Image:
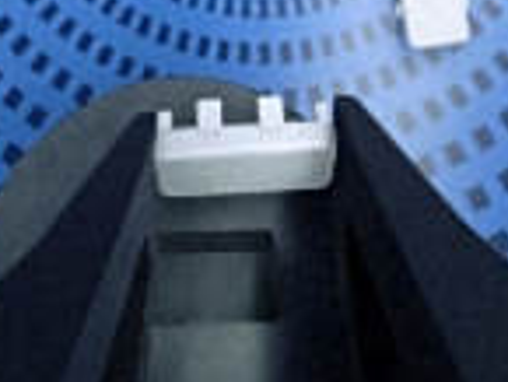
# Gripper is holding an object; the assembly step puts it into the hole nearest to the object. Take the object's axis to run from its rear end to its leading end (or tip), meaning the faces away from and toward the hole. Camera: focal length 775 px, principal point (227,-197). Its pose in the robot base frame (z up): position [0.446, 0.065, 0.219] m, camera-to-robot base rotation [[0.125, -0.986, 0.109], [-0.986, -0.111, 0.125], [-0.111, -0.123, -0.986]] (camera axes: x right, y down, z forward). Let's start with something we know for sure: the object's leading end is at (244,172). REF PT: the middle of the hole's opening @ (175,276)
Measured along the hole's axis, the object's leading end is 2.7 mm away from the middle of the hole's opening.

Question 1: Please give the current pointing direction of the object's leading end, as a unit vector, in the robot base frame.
[-0.65, -0.01, -0.76]
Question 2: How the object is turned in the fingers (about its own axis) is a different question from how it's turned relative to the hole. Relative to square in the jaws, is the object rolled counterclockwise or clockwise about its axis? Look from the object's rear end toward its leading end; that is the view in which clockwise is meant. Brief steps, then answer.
Across its leading end, its midline runs from (168,176) to (319,167)
Square in the fingers, that would run from (168,171) to (320,172)
So it's rolled about 4° counterclockwise
Final answer: Counterclockwise
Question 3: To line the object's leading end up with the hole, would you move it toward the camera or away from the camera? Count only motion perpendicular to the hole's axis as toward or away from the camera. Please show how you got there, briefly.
Leading end at (244,172), hole at (175,276)
Gap along the axis ≈ 2.7 mm
Pushed straight in, it lands at (244,179)
Its miss has a component of 90.2 px away from the camera
Scale that way ≈ 7.79 px/mm
Offset = 90.2 / 7.79 = 11.6 mm
Final answer: Toward
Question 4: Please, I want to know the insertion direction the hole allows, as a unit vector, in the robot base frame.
[-0.63, 0.00, -0.77]
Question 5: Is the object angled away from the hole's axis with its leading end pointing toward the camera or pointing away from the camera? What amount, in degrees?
1° toward
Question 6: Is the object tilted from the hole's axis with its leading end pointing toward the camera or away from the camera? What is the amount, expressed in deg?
1° toward
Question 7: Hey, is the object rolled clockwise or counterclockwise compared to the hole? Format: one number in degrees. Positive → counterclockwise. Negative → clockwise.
1
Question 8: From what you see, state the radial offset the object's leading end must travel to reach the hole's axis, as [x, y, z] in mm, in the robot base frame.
[-10.7, 7.1, 8.7]
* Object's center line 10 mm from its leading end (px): (244,141)
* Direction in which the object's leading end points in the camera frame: [0.01, 0.73, 0.68]
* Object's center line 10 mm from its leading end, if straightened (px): (244,142)
